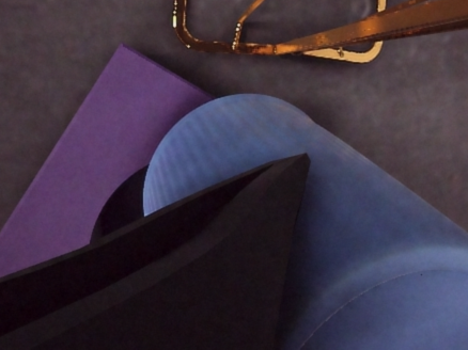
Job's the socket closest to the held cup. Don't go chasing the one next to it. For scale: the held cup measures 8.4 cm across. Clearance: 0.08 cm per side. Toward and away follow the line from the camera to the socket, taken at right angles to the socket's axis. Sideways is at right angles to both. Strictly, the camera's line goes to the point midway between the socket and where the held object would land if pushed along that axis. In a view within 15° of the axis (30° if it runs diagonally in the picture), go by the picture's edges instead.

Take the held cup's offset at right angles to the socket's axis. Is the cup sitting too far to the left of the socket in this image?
No
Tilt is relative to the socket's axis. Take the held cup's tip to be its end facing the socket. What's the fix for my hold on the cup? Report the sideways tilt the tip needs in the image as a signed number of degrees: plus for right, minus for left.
-2°
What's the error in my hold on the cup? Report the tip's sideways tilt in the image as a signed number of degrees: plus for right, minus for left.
2°
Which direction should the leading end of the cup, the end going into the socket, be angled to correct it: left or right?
left
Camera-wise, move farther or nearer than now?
Farther
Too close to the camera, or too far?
Too close.
